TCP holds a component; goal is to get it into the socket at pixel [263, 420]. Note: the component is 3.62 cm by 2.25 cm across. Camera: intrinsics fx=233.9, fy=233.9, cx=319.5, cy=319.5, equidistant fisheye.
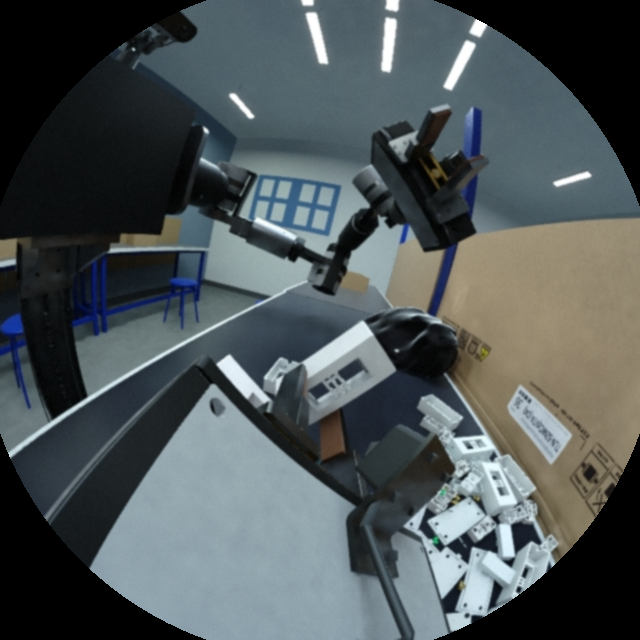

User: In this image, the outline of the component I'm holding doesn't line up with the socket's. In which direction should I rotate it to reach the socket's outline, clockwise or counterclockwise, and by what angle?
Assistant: Clockwise, 13.1°.
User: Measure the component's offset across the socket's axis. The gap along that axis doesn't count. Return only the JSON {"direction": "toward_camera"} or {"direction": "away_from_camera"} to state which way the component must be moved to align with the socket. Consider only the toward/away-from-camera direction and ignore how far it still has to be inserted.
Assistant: {"direction": "toward_camera"}
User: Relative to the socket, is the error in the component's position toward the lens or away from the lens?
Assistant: Away from the lens
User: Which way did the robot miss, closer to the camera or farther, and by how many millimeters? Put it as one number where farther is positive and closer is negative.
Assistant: +14.7 mm
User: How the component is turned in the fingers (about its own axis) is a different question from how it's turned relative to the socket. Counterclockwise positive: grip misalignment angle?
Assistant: +6.4°
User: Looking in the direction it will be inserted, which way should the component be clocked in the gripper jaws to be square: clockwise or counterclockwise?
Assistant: Clockwise
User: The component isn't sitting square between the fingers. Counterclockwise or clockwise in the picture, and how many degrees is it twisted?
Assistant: Counterclockwise, 6.4°
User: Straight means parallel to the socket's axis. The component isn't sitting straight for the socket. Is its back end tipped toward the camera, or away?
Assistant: Away
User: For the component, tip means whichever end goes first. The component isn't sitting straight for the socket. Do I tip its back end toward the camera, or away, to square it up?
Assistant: Toward
